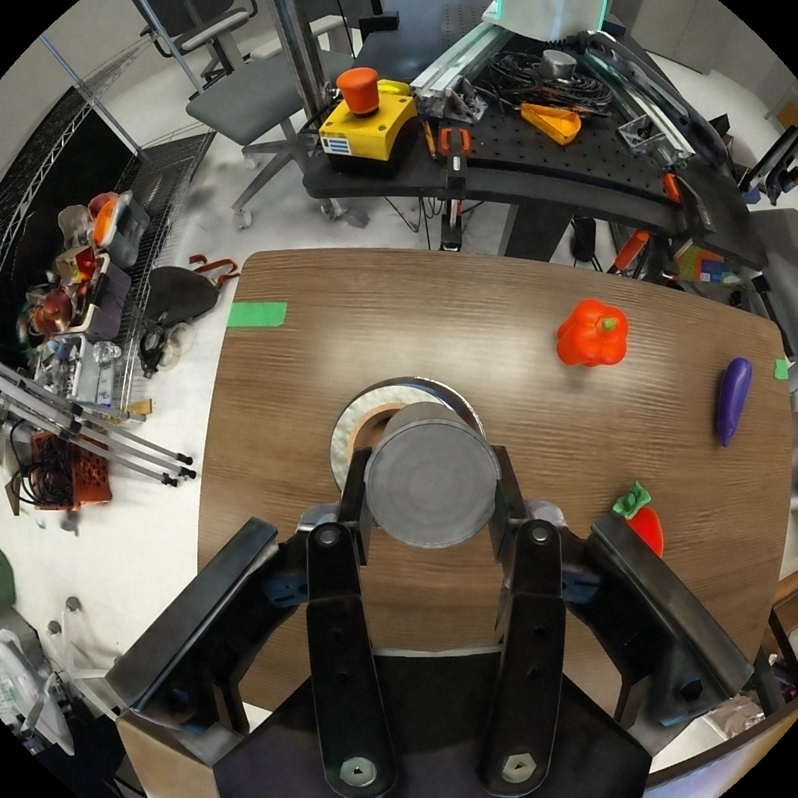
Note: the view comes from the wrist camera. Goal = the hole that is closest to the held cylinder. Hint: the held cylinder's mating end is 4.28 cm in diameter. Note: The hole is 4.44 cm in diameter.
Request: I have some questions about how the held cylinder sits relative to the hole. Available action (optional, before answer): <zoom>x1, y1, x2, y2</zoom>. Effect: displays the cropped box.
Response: <zoom>260, 310, 510, 560</zoom>
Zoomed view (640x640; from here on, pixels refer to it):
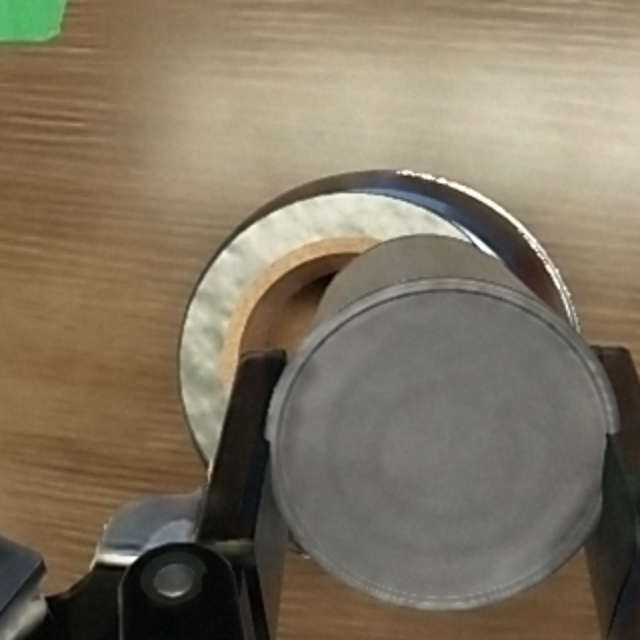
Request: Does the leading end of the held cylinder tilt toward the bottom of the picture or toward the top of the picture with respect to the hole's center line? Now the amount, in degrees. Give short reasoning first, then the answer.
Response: Leading end at (424, 347)
50 mm back along its center line: (438, 422)
If it were straight, that would be at (421, 330)
The difference has a component of 92.9 px toward the bottom of the picture
At about 7.51 px/mm, that's 92.9 / 7.51 = 12.4 mm
Its tail end leans asin(12.4 / 50) = 14° that way, so its leading end points toward the top of the picture
Answer: 14° up
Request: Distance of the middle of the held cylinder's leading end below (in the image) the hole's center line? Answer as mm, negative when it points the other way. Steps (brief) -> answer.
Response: Leading end at (424, 347), hole at (349, 364)
Gap along the axis ≈ 6.5 mm
Pushed straight in, it lands at (425, 348)
Its miss has a component of 15.1 px toward the top of the picture
Scale that way ≈ 5.11 px/mm
Offset = 15.1 / 5.11 = 3.0 mm
Answer: -3.0
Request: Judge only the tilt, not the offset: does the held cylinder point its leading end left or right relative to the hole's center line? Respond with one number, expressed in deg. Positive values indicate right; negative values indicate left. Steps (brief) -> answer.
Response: Leading end at (424, 347)
50 mm back along its center line: (438, 422)
If it were straight, that would be at (421, 330)
The difference has a component of 17.1 px right
At about 7.56 px/mm, that's 17.1 / 7.56 = 2.3 mm
Its tail end leans asin(2.3 / 50) = 3° that way, so its leading end points left
Answer: -3
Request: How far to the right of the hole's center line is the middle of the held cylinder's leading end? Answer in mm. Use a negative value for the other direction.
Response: +14.8
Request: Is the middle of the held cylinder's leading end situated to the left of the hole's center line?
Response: No
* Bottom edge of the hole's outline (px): (349, 477)
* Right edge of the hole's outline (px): (463, 363)
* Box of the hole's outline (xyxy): [237, 252, 462, 476]
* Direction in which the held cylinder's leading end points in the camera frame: [0.04, -0.07, 1.00]
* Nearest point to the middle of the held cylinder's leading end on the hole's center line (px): (345, 363)
